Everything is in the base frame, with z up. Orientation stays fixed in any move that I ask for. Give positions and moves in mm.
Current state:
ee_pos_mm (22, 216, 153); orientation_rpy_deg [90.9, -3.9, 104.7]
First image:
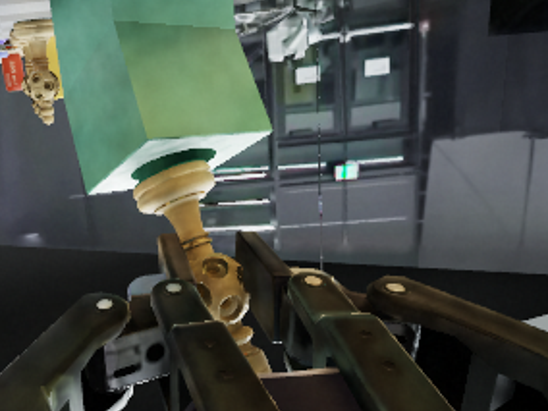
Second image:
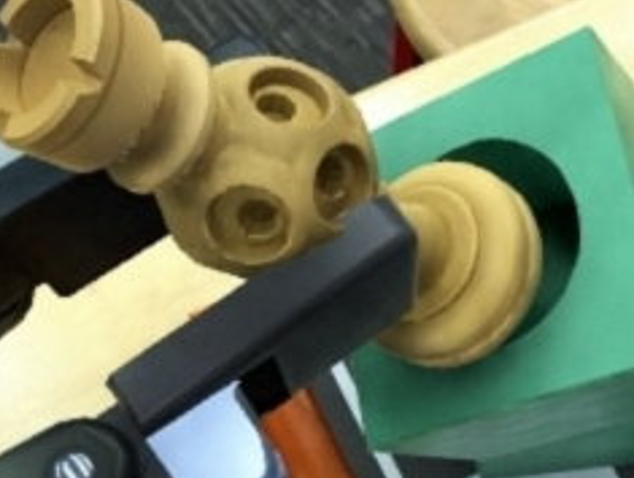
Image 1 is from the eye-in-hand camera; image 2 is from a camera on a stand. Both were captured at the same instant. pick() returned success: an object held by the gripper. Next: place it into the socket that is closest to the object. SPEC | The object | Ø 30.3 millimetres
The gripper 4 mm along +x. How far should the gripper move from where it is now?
(4, 0, 0)

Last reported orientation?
[90.9, -3.9, 104.7]
